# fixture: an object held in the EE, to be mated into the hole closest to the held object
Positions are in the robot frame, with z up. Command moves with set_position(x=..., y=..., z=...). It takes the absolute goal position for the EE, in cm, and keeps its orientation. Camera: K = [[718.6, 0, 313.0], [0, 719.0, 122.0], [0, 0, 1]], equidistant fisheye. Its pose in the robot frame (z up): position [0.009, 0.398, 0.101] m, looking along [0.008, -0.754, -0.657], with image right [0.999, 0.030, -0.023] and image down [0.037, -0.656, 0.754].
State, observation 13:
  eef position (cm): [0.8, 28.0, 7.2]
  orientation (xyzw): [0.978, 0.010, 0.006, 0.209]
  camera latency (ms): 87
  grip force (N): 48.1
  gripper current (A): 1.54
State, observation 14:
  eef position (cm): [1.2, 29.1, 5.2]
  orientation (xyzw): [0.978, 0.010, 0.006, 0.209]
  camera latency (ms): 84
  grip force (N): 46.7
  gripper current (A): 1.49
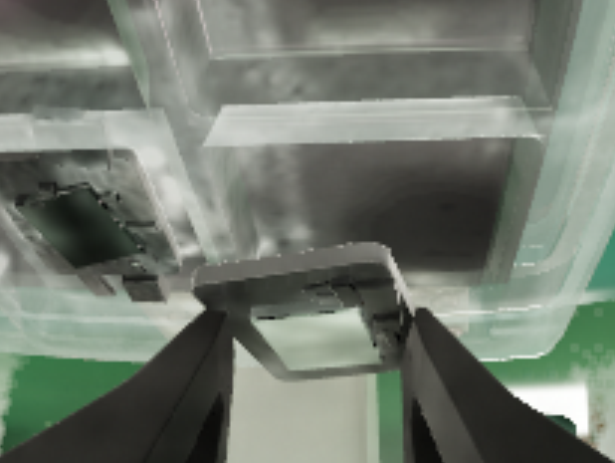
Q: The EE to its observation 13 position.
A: set_position(x=0.8, y=28.0, z=7.2)
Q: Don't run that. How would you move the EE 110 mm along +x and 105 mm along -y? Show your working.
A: Now at [1.2, 29.1, 5.2]
Move by [11.0, -10.5, 0.0]
x: 1.2 + 11.0 = 12.2
y: 29.1 - 10.5 = 18.6
z: 5.2 + 0.0 = 5.2
Answer: set_position(x=12.2, y=18.6, z=5.2)
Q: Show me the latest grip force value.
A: 46.7 N
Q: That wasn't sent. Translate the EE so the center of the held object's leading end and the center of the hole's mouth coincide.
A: set_position(x=2.1, y=29.0, z=4.3)
